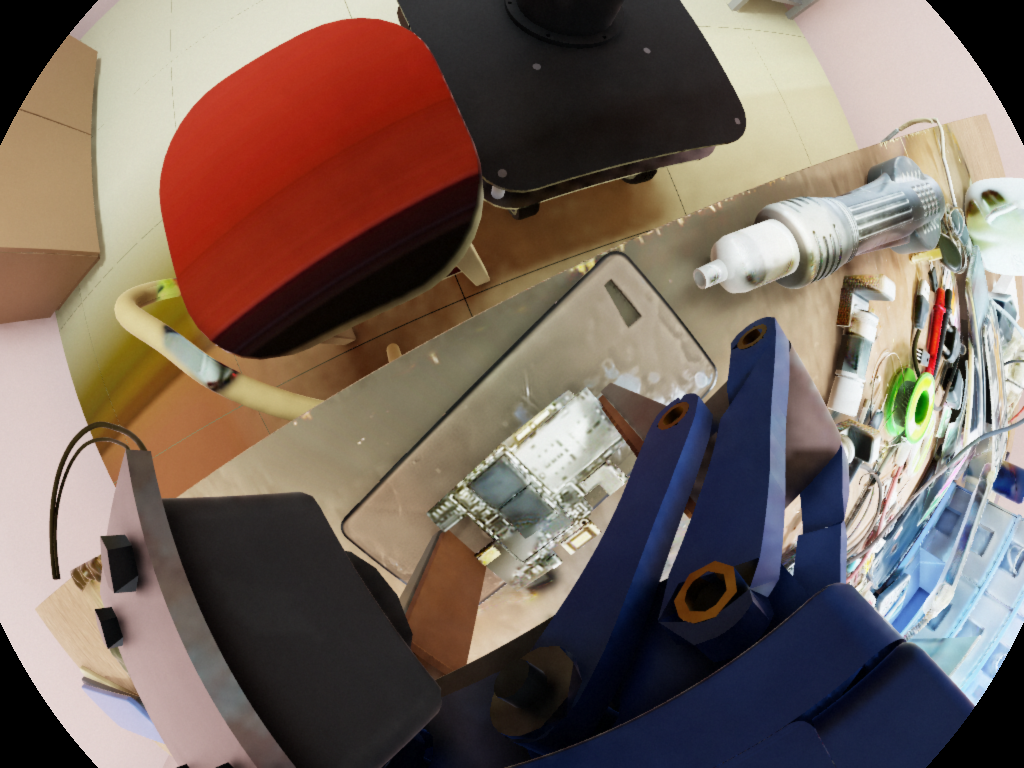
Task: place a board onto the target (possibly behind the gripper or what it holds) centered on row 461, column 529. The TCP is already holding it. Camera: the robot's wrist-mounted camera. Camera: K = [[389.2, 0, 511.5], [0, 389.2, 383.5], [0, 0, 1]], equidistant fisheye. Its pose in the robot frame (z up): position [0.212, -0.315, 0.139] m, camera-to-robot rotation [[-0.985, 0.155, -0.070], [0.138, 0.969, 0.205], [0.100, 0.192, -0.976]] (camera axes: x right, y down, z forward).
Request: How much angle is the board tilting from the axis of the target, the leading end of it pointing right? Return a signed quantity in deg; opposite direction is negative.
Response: 6

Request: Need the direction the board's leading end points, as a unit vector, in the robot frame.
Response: [-0.11, -0.01, -0.99]

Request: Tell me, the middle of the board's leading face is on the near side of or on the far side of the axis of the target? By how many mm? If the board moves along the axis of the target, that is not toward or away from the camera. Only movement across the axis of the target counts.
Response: 3.8 mm to the far side

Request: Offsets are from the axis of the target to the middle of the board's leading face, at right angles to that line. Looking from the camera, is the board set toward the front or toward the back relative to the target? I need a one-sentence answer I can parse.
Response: It is set toward the back.

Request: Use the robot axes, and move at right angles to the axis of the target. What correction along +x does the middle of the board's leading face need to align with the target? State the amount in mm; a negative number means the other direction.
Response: 0.9

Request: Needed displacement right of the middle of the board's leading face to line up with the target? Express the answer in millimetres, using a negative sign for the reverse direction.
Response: -0.1

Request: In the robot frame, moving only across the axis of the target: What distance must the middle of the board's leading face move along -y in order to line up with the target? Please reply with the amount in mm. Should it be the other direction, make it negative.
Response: 3.7

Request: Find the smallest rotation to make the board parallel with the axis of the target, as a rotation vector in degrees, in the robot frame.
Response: [1, -6, 0]

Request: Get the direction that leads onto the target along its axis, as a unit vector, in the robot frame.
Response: [0.00, 0.00, -1.00]

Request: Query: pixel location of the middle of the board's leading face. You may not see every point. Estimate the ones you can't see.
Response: [544, 499]

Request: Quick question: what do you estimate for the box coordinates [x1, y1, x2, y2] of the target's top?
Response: [331, 241, 724, 621]

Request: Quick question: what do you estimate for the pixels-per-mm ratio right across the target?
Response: 2.6

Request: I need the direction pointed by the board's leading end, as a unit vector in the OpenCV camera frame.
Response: [0.01, -0.22, 0.98]

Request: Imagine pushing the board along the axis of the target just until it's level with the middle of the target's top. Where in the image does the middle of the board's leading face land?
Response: [533, 470]

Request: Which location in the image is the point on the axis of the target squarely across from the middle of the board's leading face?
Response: [540, 489]
